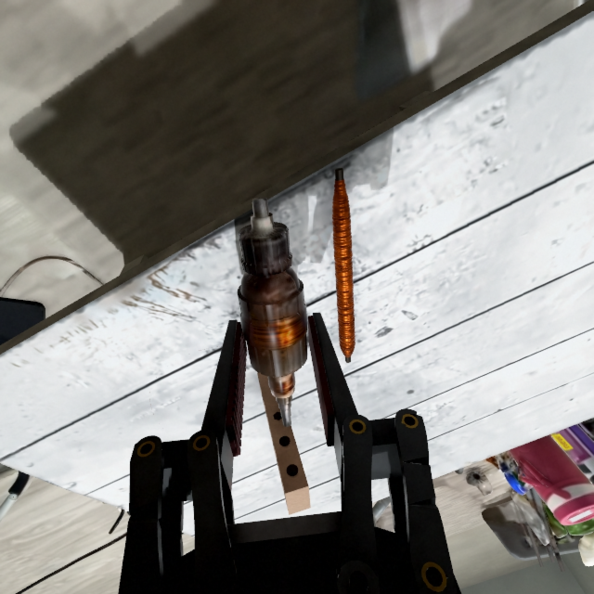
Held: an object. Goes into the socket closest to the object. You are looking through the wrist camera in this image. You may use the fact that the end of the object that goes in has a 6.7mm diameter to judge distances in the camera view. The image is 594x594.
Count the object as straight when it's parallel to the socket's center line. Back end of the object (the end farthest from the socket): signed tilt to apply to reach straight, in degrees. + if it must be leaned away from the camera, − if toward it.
-6°

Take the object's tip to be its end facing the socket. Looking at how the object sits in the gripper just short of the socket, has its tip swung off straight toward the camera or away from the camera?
Its tip has swung 6° toward the camera.

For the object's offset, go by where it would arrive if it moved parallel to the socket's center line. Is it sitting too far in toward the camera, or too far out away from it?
Too far out away from it

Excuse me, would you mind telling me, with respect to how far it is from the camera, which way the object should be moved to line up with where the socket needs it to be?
Nearer the camera

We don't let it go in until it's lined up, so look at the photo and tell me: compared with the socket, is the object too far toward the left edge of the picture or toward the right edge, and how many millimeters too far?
Toward the right edge, 3 mm

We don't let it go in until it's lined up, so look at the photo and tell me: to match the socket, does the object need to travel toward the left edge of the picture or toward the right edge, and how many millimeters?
Toward the left edge, 3 mm
